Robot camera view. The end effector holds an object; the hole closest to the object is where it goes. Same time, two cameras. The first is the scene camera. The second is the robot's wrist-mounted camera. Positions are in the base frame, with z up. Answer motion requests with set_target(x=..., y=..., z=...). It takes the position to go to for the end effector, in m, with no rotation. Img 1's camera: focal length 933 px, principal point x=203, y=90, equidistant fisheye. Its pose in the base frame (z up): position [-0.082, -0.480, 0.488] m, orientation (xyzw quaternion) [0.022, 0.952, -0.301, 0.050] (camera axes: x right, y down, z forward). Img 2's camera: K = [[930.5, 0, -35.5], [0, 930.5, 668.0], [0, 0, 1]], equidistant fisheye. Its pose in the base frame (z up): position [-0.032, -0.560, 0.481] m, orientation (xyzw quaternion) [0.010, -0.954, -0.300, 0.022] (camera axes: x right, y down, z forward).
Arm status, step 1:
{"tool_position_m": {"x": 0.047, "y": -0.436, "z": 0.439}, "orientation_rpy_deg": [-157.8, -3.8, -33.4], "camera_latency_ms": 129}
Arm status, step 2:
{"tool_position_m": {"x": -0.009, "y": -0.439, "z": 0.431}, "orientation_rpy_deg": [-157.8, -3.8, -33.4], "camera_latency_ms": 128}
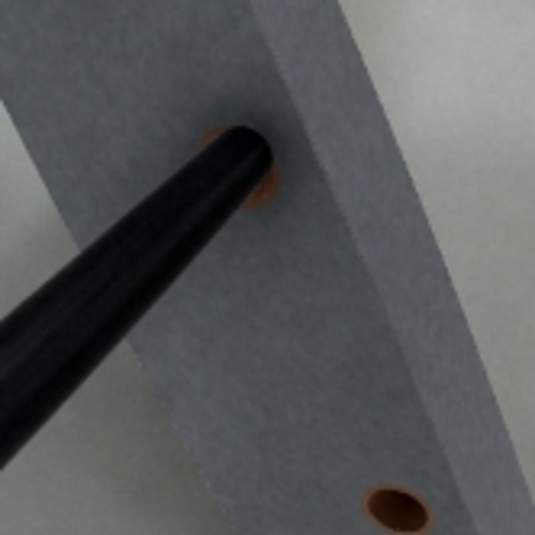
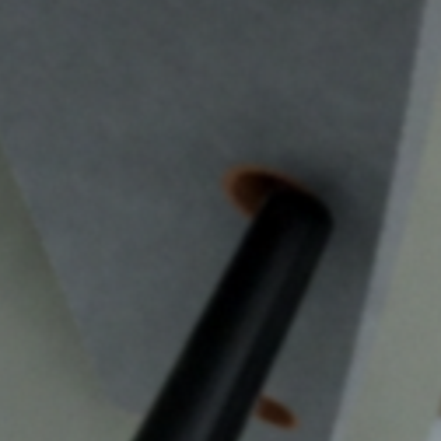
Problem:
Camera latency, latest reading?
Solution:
128 ms
